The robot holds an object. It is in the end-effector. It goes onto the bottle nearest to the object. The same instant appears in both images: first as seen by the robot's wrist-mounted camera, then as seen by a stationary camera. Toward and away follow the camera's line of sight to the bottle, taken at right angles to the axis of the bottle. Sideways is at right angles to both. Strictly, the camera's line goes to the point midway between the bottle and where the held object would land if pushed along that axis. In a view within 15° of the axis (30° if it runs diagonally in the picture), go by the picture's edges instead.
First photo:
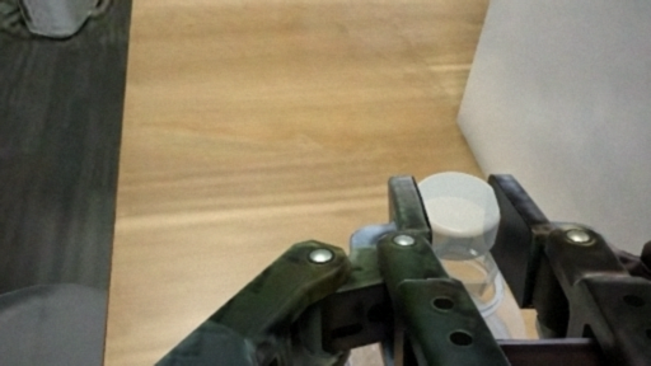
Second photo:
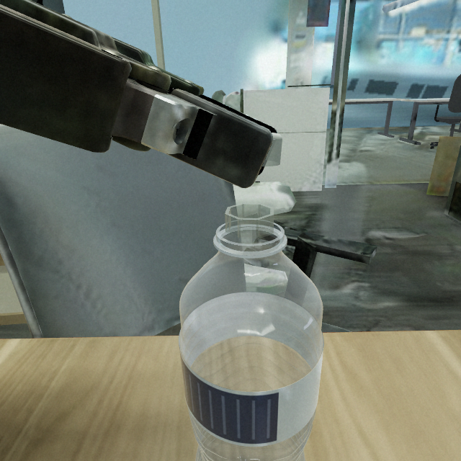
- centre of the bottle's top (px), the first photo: (468, 258)
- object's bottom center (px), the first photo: (451, 227)
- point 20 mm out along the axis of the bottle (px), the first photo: (484, 217)
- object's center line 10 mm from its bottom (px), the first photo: (456, 202)
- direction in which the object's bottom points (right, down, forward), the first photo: [0.04, 0.73, 0.68]
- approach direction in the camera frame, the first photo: [-0.05, 0.69, 0.72]
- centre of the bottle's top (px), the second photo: (249, 210)
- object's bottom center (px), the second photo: (248, 161)
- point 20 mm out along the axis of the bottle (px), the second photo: (249, 159)
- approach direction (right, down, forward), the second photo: [0.03, 0.92, 0.39]
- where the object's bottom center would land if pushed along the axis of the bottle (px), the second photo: (248, 203)
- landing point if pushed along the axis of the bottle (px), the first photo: (440, 262)
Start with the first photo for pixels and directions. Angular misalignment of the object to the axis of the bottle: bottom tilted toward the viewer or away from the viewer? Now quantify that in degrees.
toward, 1 degree
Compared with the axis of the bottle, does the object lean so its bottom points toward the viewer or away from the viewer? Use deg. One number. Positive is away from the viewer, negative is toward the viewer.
-1
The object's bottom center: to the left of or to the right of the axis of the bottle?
left
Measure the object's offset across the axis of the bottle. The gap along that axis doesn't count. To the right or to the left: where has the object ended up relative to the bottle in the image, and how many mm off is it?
To the left, 7.6 mm
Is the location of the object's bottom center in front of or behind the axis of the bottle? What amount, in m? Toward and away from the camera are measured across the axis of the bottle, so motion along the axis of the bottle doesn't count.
in front, 0.0055 m
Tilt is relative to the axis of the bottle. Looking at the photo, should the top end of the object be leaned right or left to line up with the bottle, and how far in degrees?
Right, 6°
